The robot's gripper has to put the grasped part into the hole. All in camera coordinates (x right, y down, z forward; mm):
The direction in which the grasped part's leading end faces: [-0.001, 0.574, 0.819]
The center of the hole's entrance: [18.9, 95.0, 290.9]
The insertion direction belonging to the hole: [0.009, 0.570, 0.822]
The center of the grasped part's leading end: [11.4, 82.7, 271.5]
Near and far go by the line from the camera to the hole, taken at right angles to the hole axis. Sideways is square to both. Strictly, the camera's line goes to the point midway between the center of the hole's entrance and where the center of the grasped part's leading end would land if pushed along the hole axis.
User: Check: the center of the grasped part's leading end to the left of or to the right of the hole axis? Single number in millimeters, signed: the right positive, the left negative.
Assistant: -7

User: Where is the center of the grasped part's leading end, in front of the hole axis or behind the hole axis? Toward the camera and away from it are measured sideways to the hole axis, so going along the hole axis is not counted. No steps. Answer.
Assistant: in front

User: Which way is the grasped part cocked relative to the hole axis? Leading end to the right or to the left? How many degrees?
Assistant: 0.5° left
